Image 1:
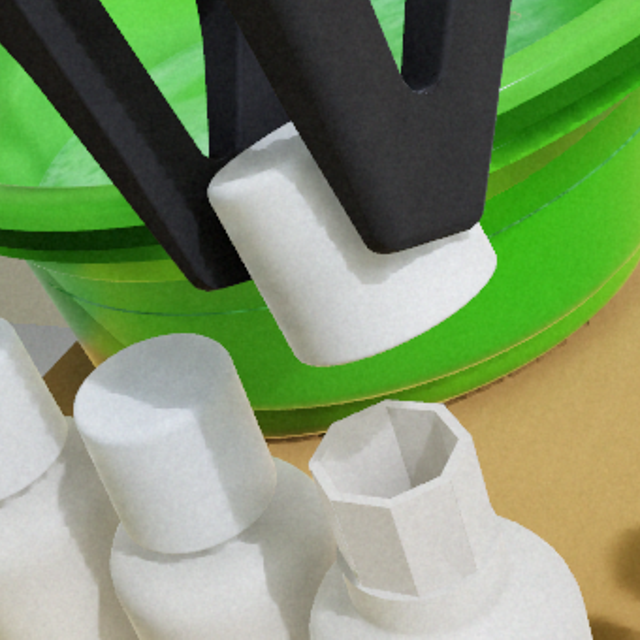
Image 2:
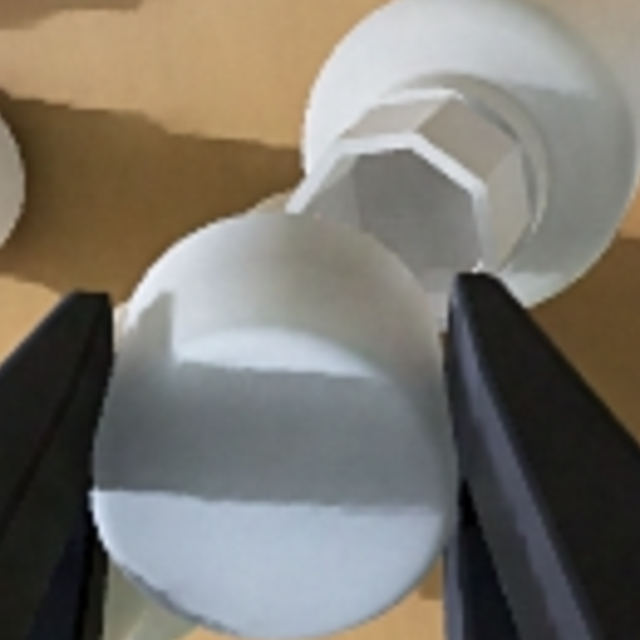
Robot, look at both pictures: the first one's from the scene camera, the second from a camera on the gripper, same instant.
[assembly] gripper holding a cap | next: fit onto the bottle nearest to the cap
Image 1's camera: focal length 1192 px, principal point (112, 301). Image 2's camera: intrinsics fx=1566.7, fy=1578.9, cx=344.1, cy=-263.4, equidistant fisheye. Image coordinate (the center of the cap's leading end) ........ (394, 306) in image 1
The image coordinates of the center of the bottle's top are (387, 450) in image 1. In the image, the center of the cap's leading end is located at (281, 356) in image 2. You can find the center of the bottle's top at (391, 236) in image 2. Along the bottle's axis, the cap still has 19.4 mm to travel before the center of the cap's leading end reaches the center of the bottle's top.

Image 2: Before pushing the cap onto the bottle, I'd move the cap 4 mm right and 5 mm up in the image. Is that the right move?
Not yet. Tilt the cap's tail end 17.9 deg left and 3.3 deg up in the image, pivoting on its leading end. Then make that move, and push it straight on.
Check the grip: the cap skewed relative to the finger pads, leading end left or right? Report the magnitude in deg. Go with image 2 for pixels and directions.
Right, 0.3 deg
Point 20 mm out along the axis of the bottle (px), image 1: (345, 321)
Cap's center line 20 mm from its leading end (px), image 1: (311, 156)
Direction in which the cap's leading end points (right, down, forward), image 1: [0.51, 0.84, 0.20]
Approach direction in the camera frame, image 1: [0.35, 0.81, 0.48]
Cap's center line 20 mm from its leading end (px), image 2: (274, 481)
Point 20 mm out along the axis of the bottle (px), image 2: (322, 311)
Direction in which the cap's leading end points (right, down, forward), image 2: [-0.01, -0.05, 1.00]
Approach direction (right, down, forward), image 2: [0.29, 0.01, 0.96]
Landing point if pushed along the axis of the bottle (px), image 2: (352, 280)
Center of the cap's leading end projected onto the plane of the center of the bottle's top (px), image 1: (431, 433)
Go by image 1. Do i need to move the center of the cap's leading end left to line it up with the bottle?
Yes
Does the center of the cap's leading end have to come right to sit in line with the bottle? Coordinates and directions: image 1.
No
